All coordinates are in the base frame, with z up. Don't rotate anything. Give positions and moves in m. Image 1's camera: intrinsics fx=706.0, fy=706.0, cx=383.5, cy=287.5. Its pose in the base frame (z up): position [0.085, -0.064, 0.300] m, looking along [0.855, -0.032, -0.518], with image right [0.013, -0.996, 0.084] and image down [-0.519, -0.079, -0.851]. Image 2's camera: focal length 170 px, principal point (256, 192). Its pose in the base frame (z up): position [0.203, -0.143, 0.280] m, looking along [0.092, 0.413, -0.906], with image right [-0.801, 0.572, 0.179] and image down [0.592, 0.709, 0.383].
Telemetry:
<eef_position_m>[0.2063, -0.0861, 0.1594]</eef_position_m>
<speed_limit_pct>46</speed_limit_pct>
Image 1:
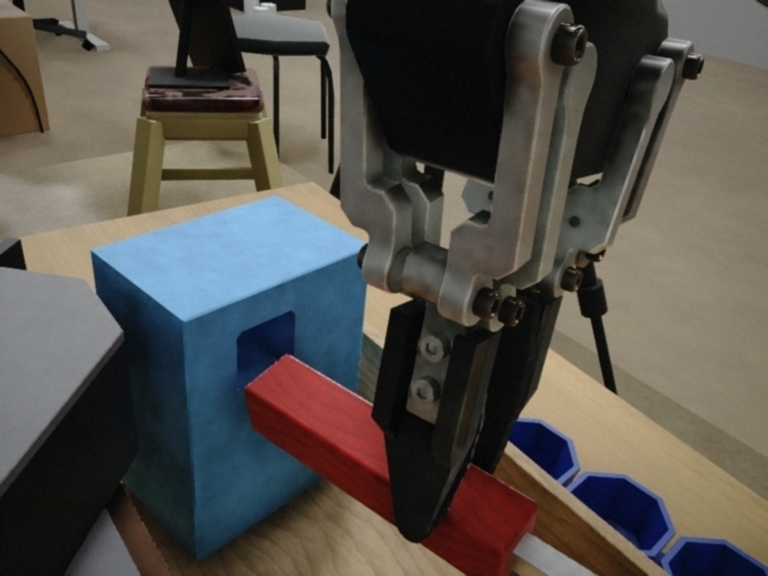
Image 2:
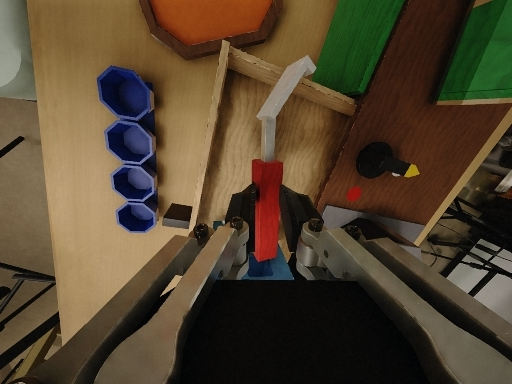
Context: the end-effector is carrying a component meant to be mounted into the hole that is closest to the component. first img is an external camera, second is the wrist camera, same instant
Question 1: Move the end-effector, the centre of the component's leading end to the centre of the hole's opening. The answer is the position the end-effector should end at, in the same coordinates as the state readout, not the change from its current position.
[0.2145, -0.0846, 0.1670]
